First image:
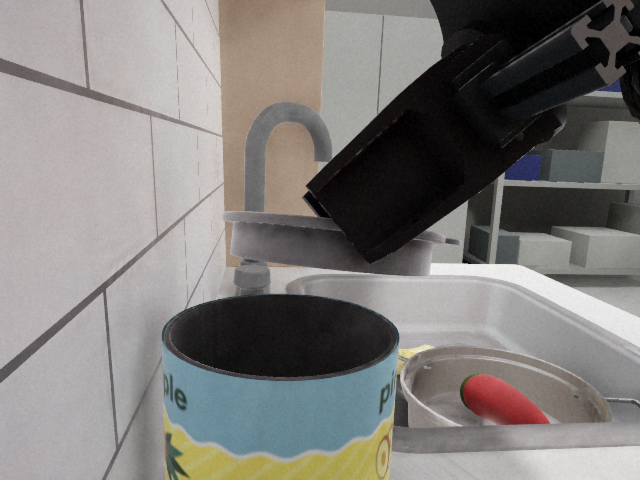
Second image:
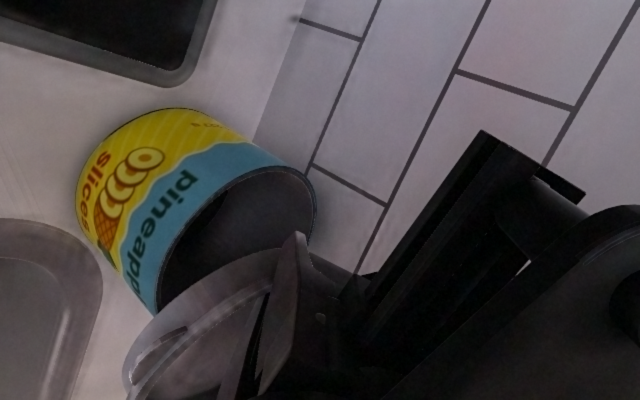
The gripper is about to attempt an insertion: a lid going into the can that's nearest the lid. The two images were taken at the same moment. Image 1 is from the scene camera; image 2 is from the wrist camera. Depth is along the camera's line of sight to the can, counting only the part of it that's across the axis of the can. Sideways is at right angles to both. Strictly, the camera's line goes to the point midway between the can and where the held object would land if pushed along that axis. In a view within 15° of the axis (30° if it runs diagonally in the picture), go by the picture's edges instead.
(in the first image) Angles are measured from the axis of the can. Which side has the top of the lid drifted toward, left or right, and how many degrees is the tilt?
Right, 4.0°
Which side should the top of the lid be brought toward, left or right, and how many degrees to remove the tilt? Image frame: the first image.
Left, 4.0°
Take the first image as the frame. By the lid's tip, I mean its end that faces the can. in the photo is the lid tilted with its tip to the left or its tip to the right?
left
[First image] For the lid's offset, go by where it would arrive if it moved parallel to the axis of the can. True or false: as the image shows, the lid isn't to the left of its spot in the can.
True
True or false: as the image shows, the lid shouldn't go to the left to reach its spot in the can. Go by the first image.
False
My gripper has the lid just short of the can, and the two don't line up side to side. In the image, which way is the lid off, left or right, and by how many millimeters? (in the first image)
Right, 12.8 mm
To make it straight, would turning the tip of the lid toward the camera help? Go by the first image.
No
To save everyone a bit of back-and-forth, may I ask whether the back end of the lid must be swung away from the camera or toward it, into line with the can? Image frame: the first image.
Toward
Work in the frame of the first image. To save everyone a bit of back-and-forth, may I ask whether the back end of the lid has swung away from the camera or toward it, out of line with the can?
Away
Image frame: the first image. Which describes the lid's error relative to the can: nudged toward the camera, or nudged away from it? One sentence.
It's nudged away from the camera.
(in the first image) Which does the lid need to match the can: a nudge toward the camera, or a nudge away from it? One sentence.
It needs a nudge toward the camera.
